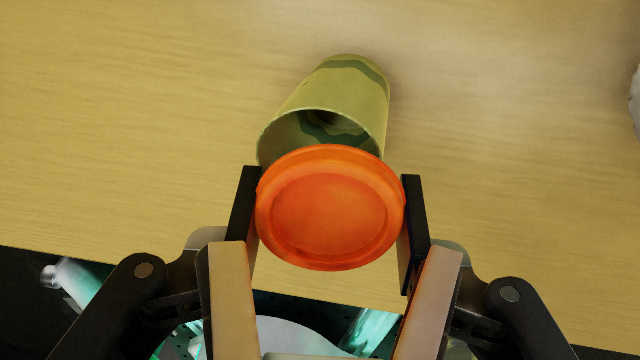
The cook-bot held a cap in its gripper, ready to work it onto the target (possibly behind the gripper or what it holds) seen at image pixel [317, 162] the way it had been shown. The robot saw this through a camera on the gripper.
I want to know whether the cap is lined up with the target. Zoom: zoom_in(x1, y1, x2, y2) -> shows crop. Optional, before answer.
zoom_in(190, 50, 470, 330)
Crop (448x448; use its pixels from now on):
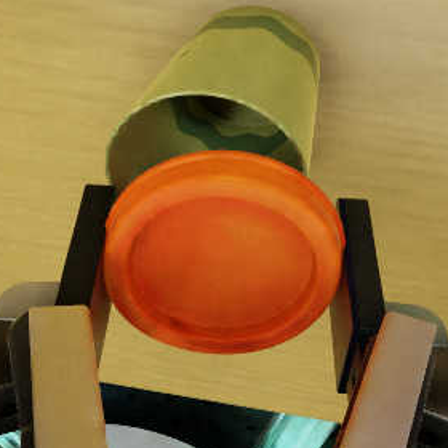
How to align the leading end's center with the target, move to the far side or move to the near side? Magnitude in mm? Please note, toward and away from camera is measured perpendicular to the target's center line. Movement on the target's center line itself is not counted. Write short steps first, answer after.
Leading end at (220, 251), target at (203, 179)
Gap along the axis ≈ 11.5 mm
Pushed straight on, it lands at (229, 215)
Its miss has a component of 28.3 px to the far side
Scale that way ≈ 3.32 px/mm
Offset = 28.3 / 3.32 = 8.5 mm
Answer: near side, 8.5 mm
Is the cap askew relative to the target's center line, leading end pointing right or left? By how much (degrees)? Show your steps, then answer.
Leading end at (220, 251)
10 mm back along its center line: (218, 284)
If it were straight, that would be at (212, 286)
The difference has a component of 4.6 px right
At about 4.9 px/mm, that's 4.6 / 4.9 = 0.9 mm
Its back end leans asin(0.9 / 10) = 5° that way, so its leading end points left
Answer: left, 5 deg
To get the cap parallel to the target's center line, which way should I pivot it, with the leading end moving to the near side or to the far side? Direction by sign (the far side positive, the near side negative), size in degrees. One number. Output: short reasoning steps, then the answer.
If it were straight, the cap would be seen about 47° from end-on
It's seen about 41° from end-on
Its back end leans 47 - 41 = 6° to the near side, so its leading end points to the far side
Answer: -6
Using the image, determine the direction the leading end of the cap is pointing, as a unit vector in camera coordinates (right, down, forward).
[0.07, -0.61, 0.79]
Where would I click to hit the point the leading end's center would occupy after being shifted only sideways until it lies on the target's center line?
(193, 215)
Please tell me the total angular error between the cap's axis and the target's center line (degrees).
8 deg
